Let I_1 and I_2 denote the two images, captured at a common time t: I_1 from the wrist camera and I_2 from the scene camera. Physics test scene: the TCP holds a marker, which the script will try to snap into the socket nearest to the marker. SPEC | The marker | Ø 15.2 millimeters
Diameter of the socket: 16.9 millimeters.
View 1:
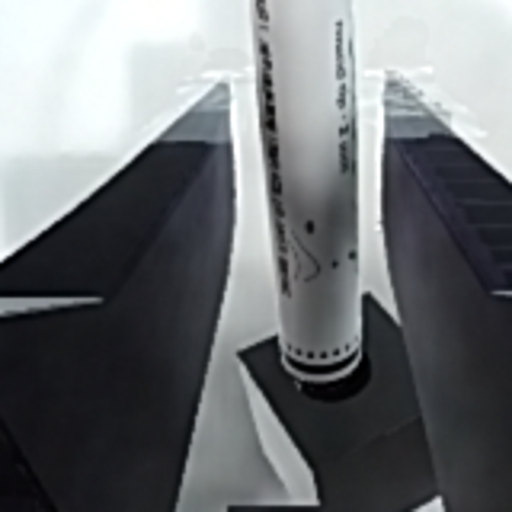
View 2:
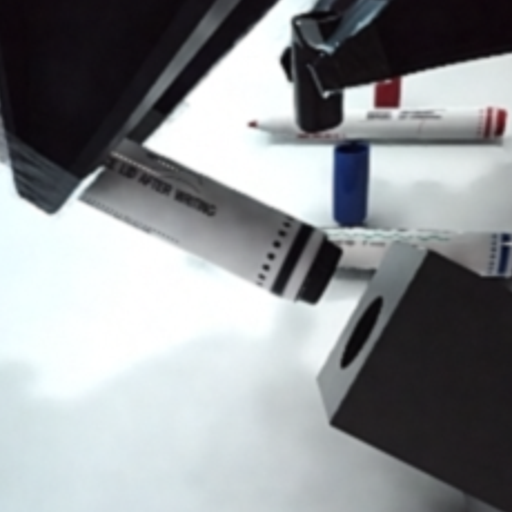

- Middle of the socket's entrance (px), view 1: (332, 371)
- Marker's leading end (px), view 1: (321, 369)
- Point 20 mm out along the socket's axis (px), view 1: (324, 308)
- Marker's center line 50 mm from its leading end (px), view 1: (309, 150)
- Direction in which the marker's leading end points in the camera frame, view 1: [0.06, 0.85, 0.52]
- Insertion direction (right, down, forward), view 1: [0.13, 0.81, 0.57]
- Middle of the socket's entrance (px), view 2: (361, 332)
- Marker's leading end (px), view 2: (329, 278)
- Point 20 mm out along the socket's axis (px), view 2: (275, 288)
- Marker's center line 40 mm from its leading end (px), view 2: (147, 191)
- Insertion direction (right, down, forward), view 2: [0.89, 0.45, 0.05]
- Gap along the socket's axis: 12 mm
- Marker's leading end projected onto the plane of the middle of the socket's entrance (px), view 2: (382, 305)
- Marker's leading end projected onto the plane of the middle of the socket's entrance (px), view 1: (327, 404)
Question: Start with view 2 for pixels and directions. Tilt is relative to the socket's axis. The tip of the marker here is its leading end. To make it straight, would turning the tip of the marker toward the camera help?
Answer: No
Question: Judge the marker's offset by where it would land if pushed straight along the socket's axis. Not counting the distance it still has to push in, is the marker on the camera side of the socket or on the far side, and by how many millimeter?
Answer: On the camera side, 6 mm.
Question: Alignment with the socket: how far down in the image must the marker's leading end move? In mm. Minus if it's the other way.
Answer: 7
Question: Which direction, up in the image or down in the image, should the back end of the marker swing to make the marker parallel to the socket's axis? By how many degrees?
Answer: Up, 1.5 degrees
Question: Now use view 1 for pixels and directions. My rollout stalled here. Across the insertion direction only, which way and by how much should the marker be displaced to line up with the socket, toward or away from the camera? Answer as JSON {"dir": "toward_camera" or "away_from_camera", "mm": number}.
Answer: {"dir": "away_from_camera", "mm": 9}
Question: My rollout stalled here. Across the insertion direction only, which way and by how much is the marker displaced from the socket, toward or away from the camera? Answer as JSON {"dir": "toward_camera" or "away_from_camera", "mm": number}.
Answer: {"dir": "toward_camera", "mm": 9}
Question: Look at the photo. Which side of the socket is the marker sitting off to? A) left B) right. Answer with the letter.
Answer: A
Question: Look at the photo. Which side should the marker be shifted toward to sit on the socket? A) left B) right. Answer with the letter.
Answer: B
